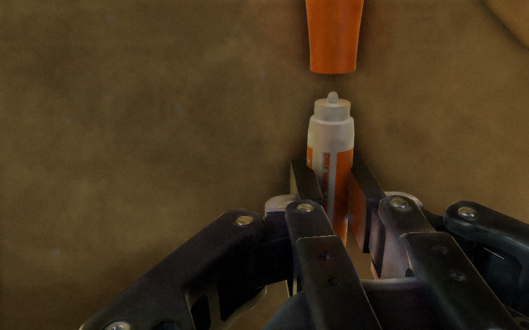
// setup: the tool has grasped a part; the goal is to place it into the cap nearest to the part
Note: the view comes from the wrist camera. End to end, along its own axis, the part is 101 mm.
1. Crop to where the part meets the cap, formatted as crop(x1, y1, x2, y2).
crop(260, 50, 460, 250)
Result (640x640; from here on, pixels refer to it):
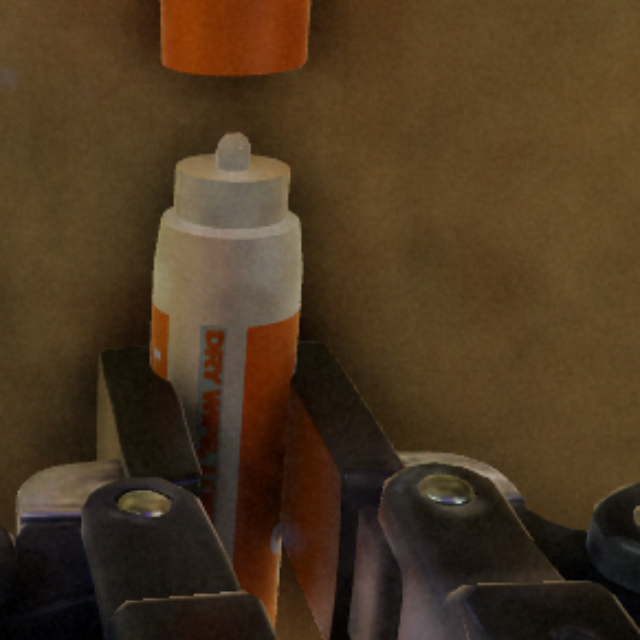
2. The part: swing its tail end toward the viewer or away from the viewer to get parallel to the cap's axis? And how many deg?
1 degree away
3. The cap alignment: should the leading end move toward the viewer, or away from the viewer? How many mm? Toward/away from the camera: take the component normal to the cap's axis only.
1.6 mm toward
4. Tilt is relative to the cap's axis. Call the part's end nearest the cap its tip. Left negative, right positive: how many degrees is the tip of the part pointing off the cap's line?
2°
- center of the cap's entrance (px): [233, 60]
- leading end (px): [234, 132]
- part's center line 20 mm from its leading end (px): [225, 301]
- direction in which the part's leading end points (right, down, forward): [-0.01, -0.92, -0.40]
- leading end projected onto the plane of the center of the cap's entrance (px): [236, 58]
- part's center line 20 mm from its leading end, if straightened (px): [230, 300]
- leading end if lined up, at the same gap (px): [231, 136]
